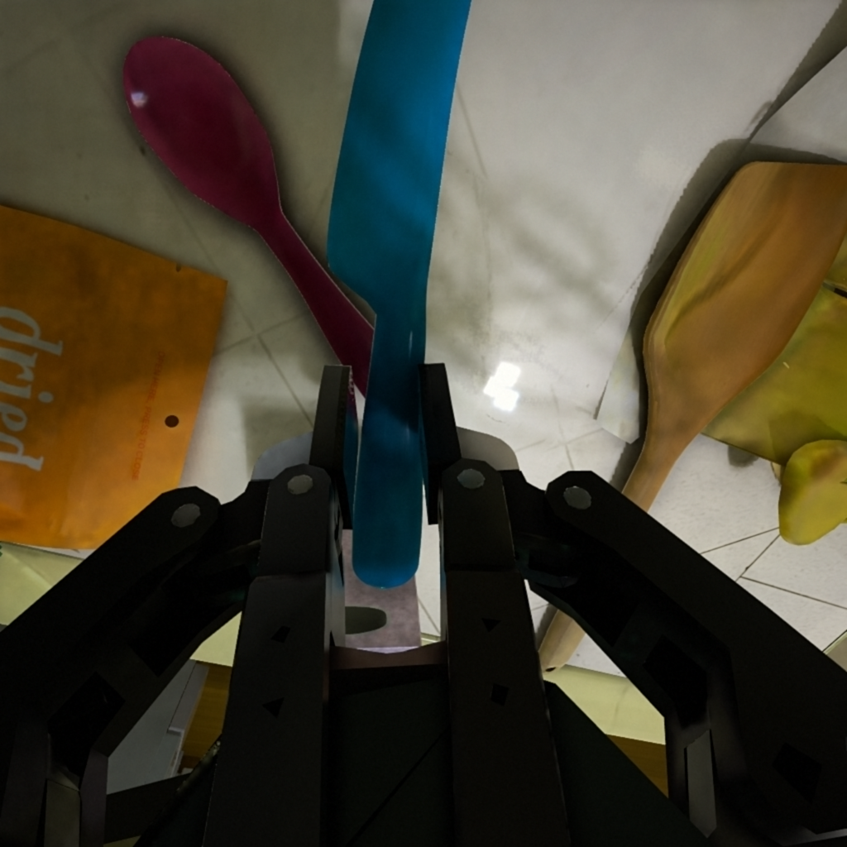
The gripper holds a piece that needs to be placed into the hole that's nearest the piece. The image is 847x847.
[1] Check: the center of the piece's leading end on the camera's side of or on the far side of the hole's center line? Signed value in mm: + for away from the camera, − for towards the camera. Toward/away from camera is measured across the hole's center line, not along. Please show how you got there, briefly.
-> Leading end at (385, 584), hole at (348, 620)
Gap along the axis ≈ 12.7 mm
Pushed straight in, it lands at (384, 609)
Its miss has a component of 9.5 px away from the camera
Scale that way ≈ 2.32 px/mm
Offset = 9.5 / 2.32 = 4.1 mm
Answer: 4.1
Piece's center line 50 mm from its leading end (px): (390, 469)
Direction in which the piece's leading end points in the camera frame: [-0.08, 0.85, 0.52]
